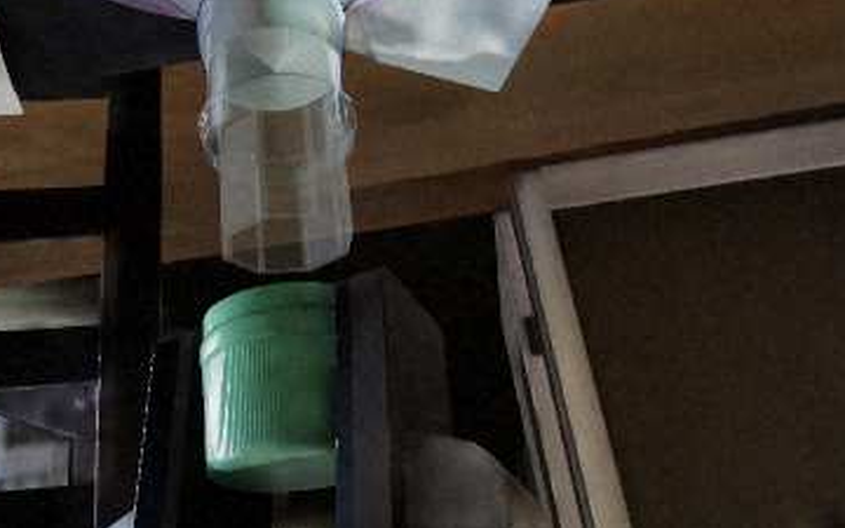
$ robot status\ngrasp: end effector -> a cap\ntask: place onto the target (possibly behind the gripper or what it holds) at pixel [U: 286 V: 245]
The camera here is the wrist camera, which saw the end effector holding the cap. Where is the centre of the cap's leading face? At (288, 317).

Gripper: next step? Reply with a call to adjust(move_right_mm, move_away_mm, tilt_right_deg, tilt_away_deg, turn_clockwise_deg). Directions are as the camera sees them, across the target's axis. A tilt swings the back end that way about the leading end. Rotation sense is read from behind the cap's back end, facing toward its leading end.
adjust(0.6, -4.8, -1, 0, 0)
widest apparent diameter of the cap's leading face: 168 px
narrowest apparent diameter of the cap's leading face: 66 px
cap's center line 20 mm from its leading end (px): (298, 453)
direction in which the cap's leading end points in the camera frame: [-0.11, -0.86, 0.50]
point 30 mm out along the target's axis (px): (301, 447)
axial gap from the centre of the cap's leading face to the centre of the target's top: 0.0095 m
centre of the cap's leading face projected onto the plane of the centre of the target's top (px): (284, 259)
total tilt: 1 degree
